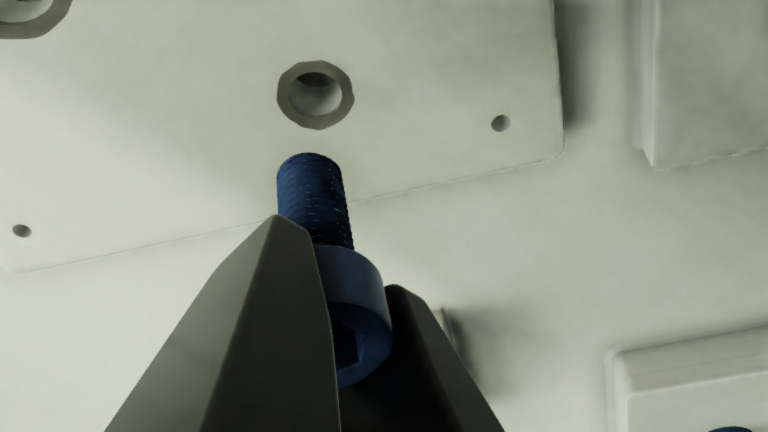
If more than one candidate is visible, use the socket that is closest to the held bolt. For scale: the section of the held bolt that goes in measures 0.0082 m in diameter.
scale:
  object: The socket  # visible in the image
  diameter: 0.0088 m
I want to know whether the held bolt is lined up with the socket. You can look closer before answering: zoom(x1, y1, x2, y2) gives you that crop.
zoom(110, 0, 490, 380)
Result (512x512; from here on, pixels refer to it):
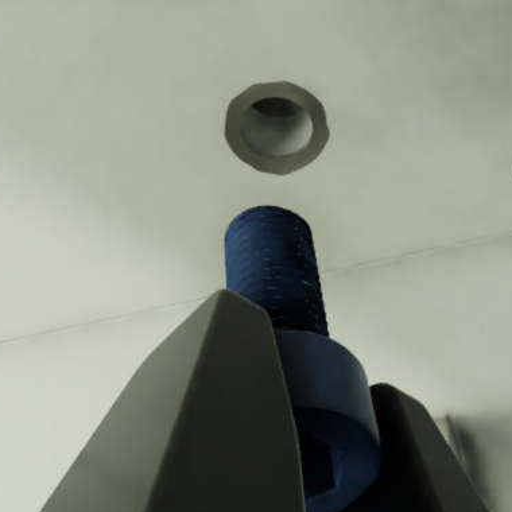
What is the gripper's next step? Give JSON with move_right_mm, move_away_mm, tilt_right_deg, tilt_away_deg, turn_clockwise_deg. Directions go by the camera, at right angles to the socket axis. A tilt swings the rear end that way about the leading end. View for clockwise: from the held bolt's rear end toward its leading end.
{"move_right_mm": 0.3, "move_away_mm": 6.7, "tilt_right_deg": -5, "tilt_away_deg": 4, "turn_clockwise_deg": 0}
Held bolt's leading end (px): (268, 239)
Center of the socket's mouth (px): (276, 129)
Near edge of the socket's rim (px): (278, 97)
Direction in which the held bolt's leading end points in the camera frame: [-0.14, -0.62, 0.77]
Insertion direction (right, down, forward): [-0.05, -0.66, 0.75]
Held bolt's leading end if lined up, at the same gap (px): (268, 292)
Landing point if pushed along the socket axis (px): (276, 79)
